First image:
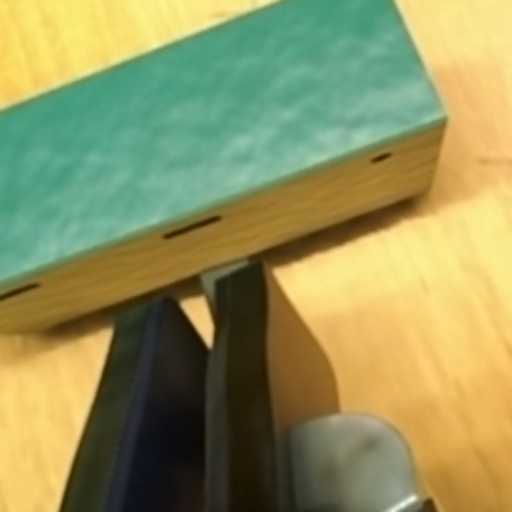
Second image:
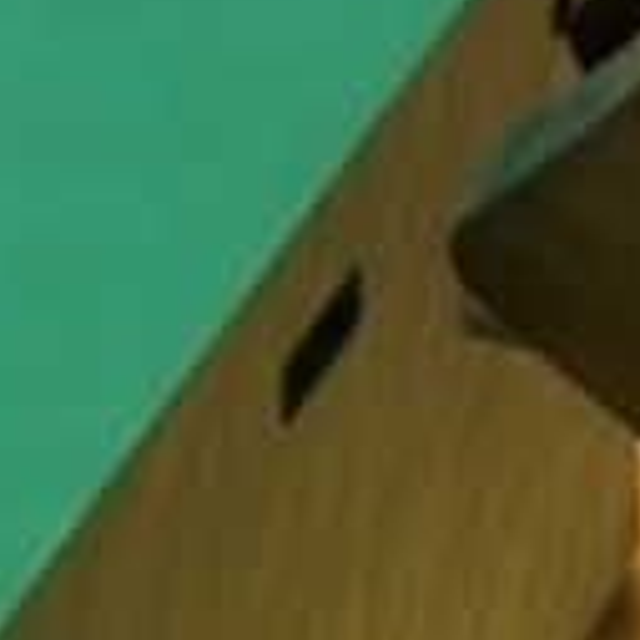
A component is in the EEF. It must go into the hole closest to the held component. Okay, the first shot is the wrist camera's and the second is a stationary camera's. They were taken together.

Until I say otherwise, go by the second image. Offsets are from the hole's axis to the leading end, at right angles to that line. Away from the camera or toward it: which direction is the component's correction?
Toward the camera.
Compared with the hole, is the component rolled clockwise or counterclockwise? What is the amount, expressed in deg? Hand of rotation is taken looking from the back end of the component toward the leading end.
Clockwise, 5.1 deg
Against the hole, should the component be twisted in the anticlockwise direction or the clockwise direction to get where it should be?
anticlockwise
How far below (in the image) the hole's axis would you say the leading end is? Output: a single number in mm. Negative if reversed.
-5
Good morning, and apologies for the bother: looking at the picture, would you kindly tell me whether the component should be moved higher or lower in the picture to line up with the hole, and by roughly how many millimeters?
Lower, by 5 mm
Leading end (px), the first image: [224, 263]
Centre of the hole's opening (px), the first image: [192, 227]
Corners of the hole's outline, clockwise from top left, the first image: [159, 236], [218, 215], [223, 218], [167, 239]
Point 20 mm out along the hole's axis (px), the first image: [231, 362]
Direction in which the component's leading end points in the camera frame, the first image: [-0.29, -0.87, 0.39]
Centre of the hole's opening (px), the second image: [322, 343]
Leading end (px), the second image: [489, 278]
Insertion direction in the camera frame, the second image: [-0.91, -0.21, 0.35]
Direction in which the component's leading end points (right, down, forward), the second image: [-0.91, -0.20, 0.37]
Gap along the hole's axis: 7 mm
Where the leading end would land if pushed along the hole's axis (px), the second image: [350, 247]
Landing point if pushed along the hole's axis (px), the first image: [209, 216]
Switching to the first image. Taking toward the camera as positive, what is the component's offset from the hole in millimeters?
4 mm
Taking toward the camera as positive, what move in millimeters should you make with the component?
-4 mm
